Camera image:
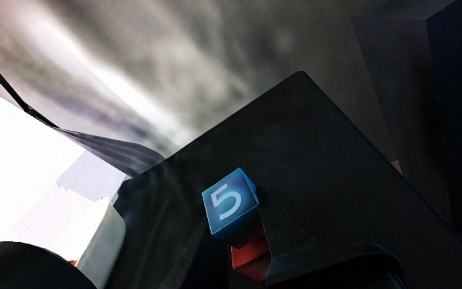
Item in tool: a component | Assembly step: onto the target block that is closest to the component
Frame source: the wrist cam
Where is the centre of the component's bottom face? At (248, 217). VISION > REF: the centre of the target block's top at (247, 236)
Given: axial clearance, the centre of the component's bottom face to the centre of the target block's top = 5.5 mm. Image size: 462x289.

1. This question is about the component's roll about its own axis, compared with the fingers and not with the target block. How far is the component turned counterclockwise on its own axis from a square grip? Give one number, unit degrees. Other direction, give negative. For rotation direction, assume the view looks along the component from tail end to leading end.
+11
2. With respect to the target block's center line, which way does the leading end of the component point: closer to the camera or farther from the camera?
Farther
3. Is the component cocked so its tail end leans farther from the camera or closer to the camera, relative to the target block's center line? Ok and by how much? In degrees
10 degrees closer
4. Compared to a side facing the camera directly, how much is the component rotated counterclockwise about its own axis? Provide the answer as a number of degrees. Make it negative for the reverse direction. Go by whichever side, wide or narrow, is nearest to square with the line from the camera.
-22
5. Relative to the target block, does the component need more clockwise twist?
Yes.
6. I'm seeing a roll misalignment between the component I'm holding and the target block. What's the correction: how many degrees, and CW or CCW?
9° CW
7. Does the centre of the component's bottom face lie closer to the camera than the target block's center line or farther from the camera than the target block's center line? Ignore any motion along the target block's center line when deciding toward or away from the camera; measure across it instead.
Farther
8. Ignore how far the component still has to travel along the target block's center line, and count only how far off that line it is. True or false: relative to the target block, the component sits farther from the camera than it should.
True
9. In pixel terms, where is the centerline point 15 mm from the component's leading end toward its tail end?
(238, 208)
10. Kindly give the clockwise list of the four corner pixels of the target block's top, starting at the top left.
(228, 225), (261, 206), (273, 249), (232, 269)
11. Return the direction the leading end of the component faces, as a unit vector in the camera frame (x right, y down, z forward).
[0.49, 0.62, 0.61]
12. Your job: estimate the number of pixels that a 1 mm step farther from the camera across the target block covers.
1.2
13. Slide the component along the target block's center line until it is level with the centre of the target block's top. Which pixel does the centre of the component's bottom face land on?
(253, 220)
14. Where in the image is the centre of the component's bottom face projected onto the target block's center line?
(242, 232)
